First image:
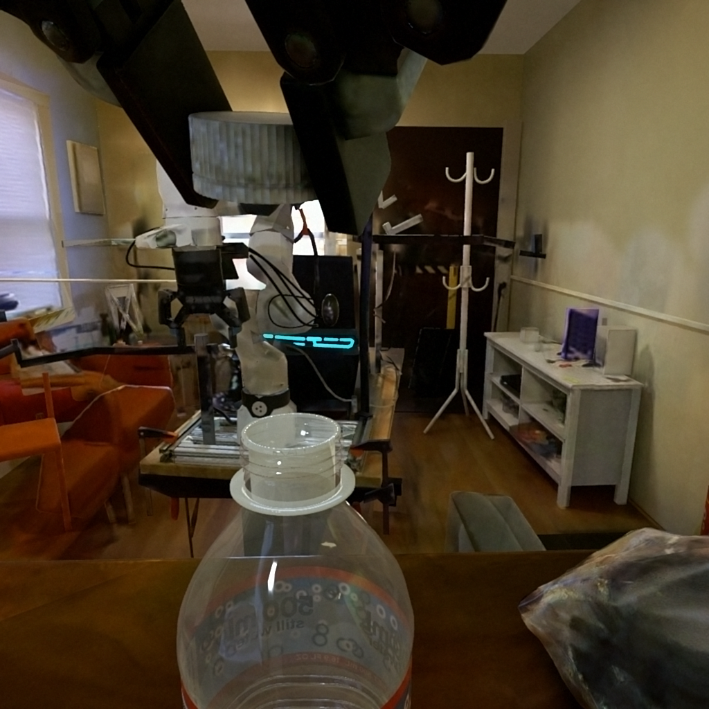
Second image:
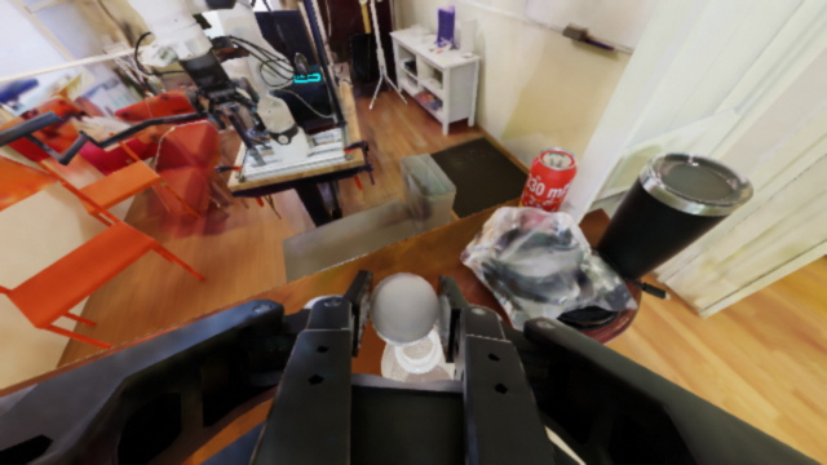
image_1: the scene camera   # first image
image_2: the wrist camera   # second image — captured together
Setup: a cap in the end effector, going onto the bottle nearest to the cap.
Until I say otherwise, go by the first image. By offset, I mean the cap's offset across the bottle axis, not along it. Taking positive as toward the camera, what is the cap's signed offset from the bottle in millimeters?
+3.7 mm
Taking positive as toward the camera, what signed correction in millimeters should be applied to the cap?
-3.7 mm
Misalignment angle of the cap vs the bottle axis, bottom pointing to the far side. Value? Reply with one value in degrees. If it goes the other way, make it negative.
15
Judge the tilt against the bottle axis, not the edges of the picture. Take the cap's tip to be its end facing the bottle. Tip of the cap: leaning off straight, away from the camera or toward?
Away
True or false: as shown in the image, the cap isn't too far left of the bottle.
False
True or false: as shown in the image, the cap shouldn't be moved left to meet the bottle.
True
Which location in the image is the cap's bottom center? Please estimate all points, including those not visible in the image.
(265, 189)
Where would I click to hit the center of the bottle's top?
(291, 429)
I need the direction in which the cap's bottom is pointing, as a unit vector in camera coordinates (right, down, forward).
[-0.05, 0.88, 0.48]
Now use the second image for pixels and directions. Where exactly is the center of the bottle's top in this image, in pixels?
(416, 341)
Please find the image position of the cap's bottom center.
(403, 312)
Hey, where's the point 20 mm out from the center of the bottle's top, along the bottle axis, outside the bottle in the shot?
(414, 329)
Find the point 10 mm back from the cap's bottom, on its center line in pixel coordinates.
(403, 307)
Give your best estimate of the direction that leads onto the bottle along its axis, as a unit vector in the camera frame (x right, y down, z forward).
[0.08, 0.64, 0.76]
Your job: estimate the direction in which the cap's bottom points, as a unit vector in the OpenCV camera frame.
[-0.05, 0.45, 0.89]
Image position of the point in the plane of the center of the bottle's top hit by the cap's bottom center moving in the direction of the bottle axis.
(413, 349)
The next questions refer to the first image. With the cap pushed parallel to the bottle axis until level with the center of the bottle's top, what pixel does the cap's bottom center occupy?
(274, 436)
